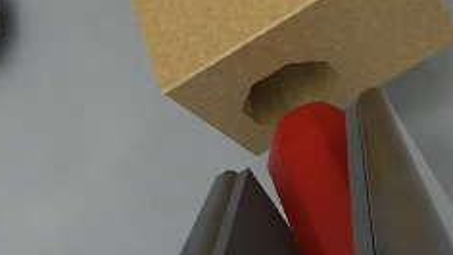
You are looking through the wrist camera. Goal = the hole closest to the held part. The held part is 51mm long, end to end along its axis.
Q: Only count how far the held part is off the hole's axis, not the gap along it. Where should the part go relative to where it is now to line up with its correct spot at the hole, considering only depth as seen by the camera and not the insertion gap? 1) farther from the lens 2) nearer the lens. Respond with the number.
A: 1
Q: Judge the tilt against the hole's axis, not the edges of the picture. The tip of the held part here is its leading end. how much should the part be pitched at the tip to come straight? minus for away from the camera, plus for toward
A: -4°
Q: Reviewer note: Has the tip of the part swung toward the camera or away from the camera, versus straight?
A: The tip has swung 4° toward the camera.
